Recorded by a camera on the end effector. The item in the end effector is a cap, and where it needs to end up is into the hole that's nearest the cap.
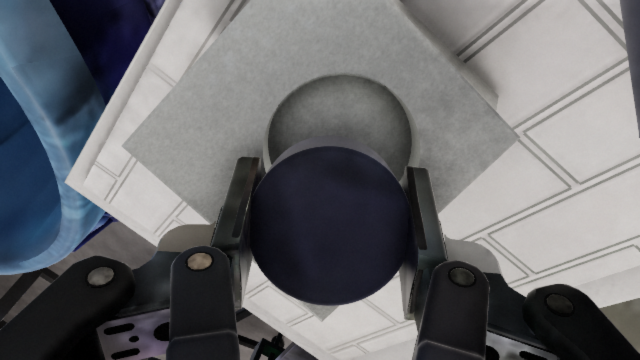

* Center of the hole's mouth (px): (341, 153)
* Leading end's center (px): (329, 204)
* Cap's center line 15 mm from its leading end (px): (329, 216)
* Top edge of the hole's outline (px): (342, 73)
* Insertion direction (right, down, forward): [0.00, -0.24, 0.97]
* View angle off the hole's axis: 11°
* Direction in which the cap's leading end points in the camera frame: [0.02, -0.19, 0.98]
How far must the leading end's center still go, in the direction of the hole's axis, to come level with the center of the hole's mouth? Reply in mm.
Unclear from nearly end-on: roughly 0 to 14 mm. A look from the side would help.
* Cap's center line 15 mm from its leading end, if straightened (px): (330, 219)
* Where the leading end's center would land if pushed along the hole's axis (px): (329, 202)
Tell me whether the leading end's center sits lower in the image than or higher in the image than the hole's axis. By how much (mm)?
15 mm lower
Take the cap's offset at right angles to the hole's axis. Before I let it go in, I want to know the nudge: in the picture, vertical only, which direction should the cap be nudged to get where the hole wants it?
Up
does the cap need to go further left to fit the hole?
no
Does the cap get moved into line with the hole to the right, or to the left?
right
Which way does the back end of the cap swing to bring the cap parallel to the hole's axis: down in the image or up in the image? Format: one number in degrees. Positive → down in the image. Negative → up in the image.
+3
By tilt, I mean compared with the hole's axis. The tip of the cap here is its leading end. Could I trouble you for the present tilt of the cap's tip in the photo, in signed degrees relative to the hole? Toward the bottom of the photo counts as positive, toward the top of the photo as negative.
+3°
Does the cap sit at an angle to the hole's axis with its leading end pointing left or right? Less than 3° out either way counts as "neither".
neither
